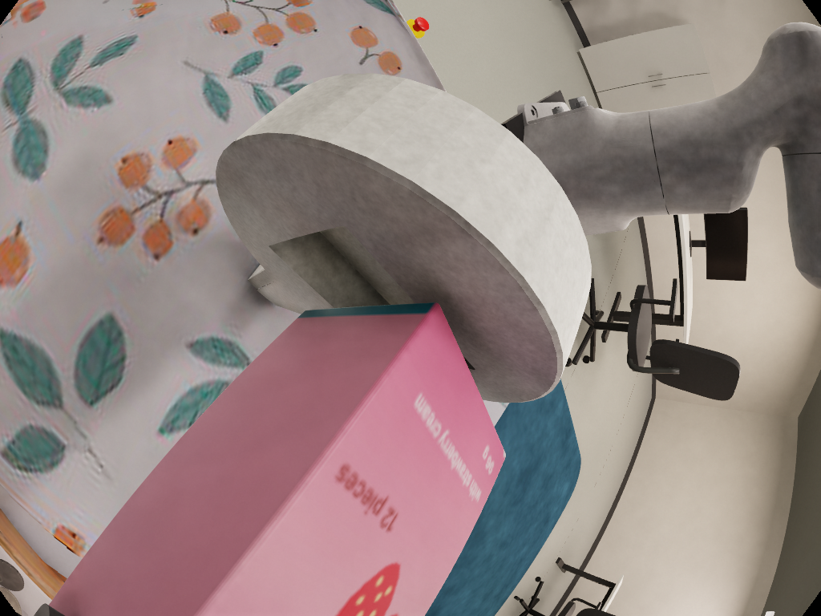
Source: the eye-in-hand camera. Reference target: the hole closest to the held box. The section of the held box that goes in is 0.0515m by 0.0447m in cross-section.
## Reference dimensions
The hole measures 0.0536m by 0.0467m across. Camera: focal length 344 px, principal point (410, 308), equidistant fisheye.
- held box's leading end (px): (406, 383)
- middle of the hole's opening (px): (364, 304)
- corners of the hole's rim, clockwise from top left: (268, 246), (343, 223), (476, 370), (376, 345)
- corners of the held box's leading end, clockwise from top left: (305, 308), (441, 296), (508, 452), (387, 428)
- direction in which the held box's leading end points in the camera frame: [0.49, -0.59, 0.64]
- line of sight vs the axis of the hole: 72.3°
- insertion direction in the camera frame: [0.49, -0.79, 0.37]
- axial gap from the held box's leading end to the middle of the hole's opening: 13 mm
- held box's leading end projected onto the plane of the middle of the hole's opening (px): (429, 343)
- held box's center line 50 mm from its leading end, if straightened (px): (307, 542)

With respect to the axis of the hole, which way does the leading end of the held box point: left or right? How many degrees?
right, 5.8°

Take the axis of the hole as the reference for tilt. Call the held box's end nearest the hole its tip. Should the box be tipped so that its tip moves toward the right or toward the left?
Its tip should move toward the left.

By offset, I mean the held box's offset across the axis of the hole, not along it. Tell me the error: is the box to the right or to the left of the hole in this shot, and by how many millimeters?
To the right, 21 millimeters

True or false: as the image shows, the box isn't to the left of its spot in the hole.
True

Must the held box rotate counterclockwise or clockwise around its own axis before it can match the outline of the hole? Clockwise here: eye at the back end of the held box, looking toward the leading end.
counterclockwise

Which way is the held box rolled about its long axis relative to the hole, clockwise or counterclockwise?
clockwise

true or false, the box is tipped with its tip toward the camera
false
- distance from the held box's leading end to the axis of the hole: 21 mm
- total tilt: 19.7°
